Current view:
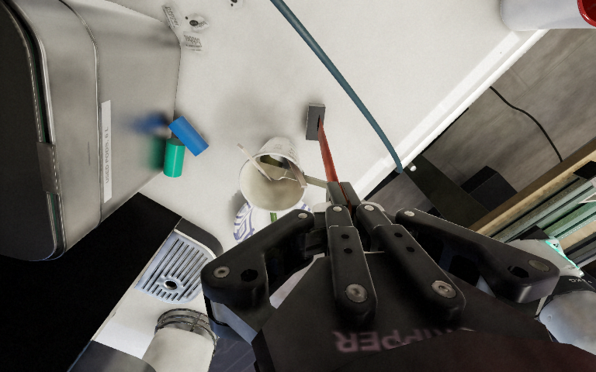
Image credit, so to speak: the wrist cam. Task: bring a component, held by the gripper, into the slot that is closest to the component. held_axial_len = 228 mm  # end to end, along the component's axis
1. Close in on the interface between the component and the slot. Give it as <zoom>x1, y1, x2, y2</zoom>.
<zoom>270, 90, 370, 190</zoom>
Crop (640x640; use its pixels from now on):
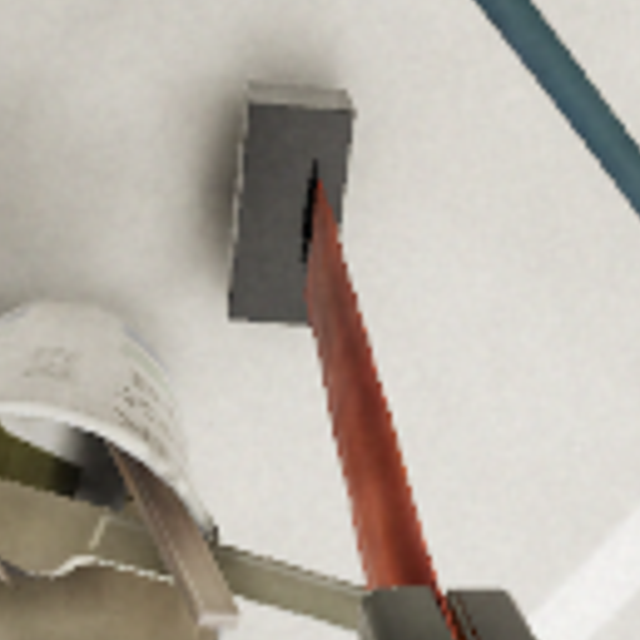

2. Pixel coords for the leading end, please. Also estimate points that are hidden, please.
(312, 237)

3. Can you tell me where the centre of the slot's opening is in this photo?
(310, 216)

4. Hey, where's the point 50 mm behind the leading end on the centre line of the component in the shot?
(328, 302)

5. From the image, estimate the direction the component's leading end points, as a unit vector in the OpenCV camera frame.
[0.01, -0.46, 0.89]

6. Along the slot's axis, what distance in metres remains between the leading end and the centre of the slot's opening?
Unclear when looking along the axis: about 0.012 to 0.051 m. A side view would settle it.

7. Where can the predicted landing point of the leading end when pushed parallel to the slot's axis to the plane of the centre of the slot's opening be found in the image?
(307, 210)

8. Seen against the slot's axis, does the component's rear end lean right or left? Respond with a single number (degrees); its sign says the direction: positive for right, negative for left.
1

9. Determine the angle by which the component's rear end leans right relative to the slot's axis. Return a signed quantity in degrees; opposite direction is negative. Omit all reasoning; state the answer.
1

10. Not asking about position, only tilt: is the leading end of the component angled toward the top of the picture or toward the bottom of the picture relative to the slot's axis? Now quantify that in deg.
0 deg
